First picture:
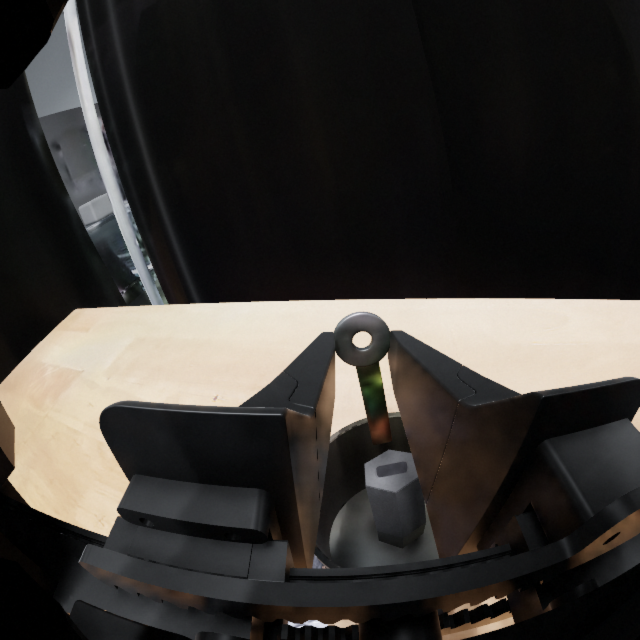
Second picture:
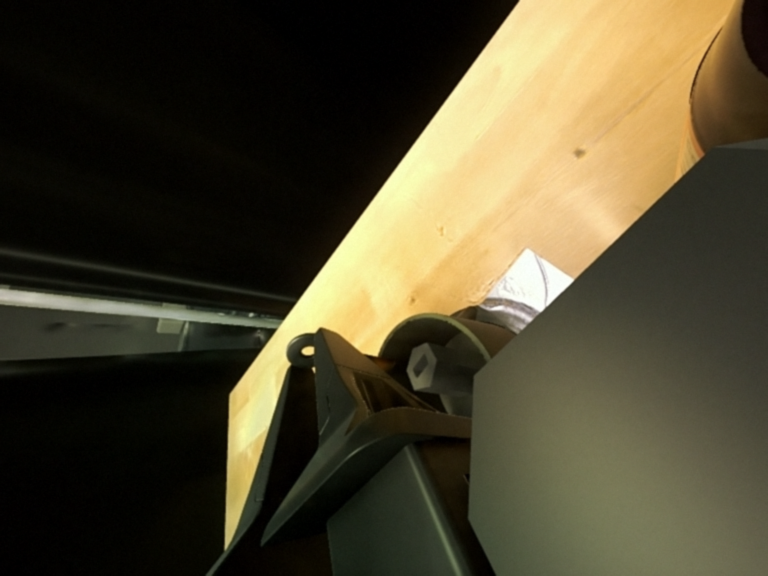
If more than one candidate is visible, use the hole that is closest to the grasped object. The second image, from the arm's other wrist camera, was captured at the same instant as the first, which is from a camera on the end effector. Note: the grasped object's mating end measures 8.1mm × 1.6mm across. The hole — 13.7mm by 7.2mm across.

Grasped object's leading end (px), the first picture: (382, 443)
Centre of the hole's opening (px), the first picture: (391, 469)
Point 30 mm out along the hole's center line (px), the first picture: (381, 415)
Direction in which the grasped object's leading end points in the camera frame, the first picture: [0.24, 0.92, 0.30]
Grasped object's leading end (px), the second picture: (393, 366)
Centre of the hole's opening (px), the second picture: (420, 366)
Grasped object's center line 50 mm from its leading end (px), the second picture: (299, 349)
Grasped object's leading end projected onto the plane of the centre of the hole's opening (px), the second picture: (420, 371)
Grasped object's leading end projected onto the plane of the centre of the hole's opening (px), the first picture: (388, 474)
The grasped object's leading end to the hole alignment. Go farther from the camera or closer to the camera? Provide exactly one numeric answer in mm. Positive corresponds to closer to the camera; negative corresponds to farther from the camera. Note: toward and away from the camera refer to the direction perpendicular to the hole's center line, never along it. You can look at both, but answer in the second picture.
-0.8
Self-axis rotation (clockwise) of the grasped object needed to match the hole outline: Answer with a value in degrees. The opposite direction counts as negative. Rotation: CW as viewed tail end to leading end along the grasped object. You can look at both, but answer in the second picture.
4
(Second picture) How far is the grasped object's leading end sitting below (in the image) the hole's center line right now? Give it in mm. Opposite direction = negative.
3.0
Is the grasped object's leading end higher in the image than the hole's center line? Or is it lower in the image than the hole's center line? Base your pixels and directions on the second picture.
Lower
